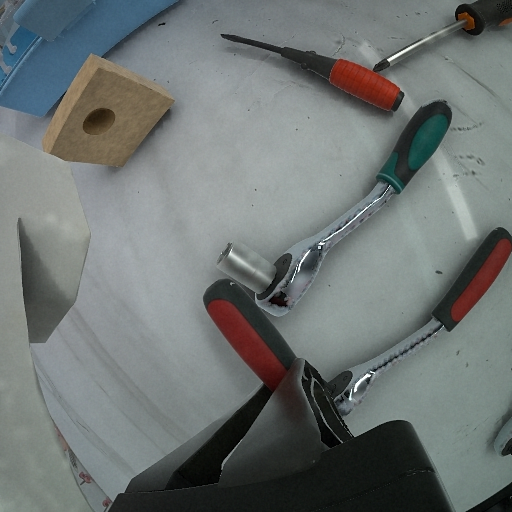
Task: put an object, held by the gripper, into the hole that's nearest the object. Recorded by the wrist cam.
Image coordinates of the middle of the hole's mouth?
[99, 121]

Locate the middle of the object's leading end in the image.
[213, 284]

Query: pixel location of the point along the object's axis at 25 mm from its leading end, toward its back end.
[248, 332]

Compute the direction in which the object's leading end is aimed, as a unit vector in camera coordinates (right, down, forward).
[-0.59, -0.80, 0.08]

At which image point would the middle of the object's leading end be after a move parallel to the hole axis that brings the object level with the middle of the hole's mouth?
[109, 115]
